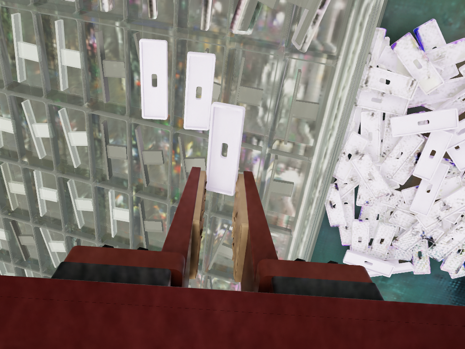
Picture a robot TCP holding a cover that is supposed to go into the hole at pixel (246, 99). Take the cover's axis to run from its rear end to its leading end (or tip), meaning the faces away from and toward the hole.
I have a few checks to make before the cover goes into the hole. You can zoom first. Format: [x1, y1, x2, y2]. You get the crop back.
[150, 10, 390, 250]
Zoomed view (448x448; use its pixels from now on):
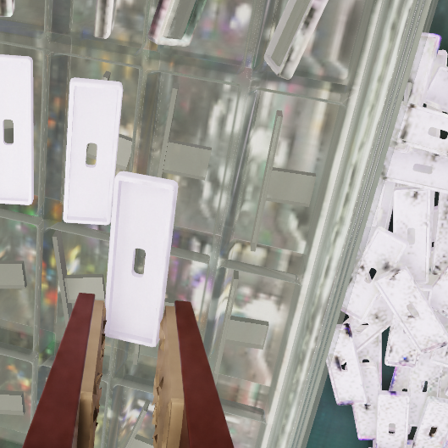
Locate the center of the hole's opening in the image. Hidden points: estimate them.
(180, 168)
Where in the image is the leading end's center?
(140, 259)
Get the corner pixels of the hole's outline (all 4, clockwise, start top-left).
(147, 69), (240, 86), (211, 256), (129, 238)
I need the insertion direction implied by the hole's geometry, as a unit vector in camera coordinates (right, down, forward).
[0.26, -0.47, 0.84]
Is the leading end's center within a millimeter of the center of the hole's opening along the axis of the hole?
No
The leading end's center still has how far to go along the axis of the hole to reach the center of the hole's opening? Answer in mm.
31 mm
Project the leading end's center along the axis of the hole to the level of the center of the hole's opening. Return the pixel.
(175, 206)
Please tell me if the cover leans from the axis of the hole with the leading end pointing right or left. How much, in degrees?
0°
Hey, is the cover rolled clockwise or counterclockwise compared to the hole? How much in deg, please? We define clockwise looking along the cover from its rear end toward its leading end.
1° counterclockwise
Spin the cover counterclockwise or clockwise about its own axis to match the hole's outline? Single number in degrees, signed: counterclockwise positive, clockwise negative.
-1
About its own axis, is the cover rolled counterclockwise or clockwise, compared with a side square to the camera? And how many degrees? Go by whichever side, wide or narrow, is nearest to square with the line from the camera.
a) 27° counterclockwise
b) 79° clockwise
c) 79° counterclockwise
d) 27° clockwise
a
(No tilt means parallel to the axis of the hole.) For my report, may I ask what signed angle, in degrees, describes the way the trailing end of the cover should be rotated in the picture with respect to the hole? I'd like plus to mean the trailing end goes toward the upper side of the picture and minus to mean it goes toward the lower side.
-2°
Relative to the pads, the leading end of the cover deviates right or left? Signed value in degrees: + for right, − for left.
16
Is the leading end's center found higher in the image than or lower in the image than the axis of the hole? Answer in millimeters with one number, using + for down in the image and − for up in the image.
10
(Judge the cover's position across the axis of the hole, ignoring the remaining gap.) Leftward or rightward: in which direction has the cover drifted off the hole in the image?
Leftward
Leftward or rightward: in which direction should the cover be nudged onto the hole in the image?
Rightward
